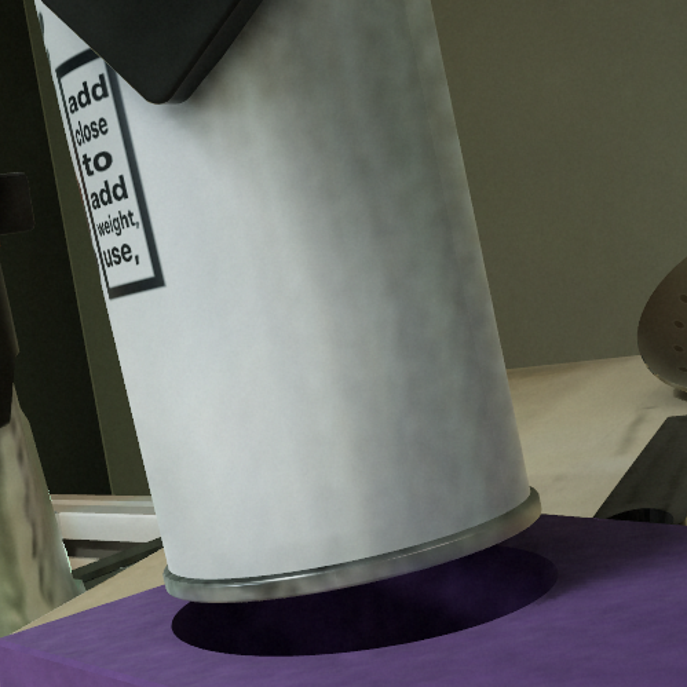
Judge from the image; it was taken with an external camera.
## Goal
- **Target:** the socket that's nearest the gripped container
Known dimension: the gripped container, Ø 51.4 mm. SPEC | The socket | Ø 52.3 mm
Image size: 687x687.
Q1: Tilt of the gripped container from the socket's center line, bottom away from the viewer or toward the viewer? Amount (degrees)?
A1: 2 degrees toward
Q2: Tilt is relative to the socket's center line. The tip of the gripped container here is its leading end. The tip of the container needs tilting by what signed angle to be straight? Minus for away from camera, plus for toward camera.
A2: -2°
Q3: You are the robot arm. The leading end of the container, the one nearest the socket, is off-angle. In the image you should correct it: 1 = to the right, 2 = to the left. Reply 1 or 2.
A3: 2
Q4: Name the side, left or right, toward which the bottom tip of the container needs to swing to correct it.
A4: left
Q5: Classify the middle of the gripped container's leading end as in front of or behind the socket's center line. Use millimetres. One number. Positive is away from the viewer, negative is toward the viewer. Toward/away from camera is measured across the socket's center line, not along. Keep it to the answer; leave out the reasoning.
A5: +0.7
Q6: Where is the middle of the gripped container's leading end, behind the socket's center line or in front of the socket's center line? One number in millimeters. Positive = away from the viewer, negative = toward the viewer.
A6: +0.7
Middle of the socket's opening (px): (361, 594)
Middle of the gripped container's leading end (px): (351, 547)
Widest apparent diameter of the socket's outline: 390 px
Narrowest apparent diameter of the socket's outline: 99 px
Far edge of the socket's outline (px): (354, 551)
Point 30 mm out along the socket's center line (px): (328, 376)
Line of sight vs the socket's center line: 75 degrees
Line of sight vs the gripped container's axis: 80 degrees
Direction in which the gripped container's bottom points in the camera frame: [0.22, 0.97, 0.13]
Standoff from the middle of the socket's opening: 6.5 mm
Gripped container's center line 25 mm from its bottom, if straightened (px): (323, 365)
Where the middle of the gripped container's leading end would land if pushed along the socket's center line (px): (358, 593)
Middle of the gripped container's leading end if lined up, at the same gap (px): (354, 548)
